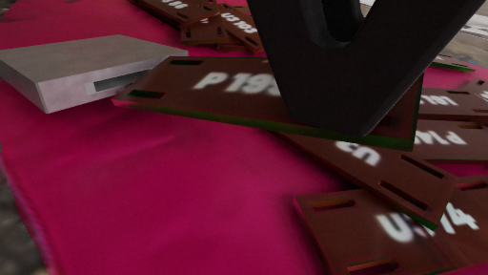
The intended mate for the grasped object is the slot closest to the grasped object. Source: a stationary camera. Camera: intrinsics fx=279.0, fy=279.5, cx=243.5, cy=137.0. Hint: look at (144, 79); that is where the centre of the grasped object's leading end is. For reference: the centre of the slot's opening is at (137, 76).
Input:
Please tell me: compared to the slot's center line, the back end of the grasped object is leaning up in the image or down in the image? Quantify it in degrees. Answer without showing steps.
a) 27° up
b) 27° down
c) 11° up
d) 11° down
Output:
c
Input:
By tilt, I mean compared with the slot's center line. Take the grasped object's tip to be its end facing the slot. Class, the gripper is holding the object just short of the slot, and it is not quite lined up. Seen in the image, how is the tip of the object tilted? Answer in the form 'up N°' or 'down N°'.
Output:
down 11°
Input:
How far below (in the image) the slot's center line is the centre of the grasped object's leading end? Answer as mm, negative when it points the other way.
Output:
0
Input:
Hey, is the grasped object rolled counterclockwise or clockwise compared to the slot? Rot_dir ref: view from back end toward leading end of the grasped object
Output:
counterclockwise
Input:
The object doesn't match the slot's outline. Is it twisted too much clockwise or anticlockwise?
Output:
anticlockwise
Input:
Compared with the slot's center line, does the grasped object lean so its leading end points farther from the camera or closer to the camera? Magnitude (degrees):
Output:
closer, 6°
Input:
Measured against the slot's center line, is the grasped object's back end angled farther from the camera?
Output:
yes
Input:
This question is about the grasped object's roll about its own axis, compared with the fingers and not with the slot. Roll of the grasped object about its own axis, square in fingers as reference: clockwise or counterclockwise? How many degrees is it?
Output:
counterclockwise, 14°
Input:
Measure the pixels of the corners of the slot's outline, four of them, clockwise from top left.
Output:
(93, 82), (171, 63), (172, 72), (96, 92)
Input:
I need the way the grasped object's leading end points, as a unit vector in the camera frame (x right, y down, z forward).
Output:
[-0.86, -0.15, 0.49]
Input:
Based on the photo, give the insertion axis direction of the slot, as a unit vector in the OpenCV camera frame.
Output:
[-0.75, -0.33, 0.57]
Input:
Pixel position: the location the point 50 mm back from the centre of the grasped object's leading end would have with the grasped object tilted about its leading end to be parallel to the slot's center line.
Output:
(260, 123)
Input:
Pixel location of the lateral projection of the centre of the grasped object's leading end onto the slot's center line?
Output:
(143, 79)
